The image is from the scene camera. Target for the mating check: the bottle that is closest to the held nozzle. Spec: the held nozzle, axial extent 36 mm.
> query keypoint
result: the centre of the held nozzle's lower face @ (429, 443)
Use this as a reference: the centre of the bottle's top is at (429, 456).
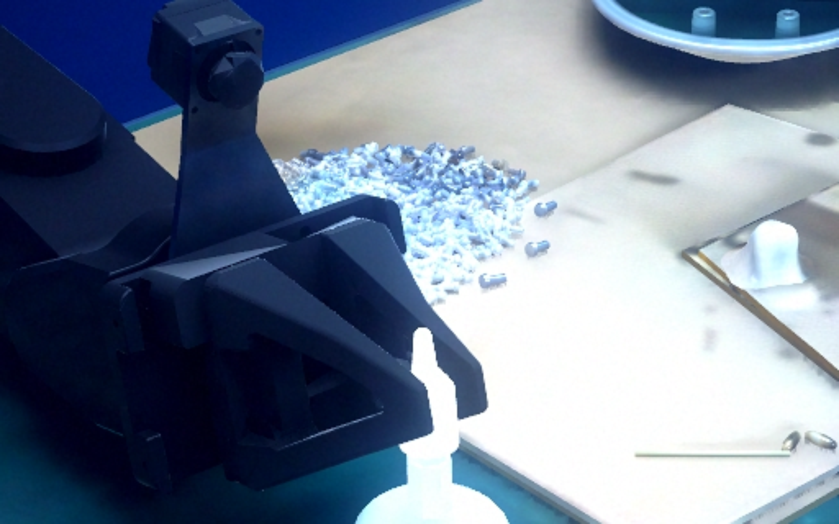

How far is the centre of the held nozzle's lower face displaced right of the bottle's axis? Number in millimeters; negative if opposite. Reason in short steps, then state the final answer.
Leading end at (429, 443), bottle at (429, 456)
Gap along the axis ≈ 4.5 mm
Pushed straight on, it lands at (429, 456)
Its miss has a component of 0.0 px left
Scale that way ≈ 3.53 px/mm
Offset = 0.0 / 3.53 = 0.0 mm
=> 0.0
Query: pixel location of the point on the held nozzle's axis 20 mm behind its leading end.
(427, 381)
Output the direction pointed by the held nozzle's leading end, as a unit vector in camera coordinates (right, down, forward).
[0.02, 0.89, 0.45]
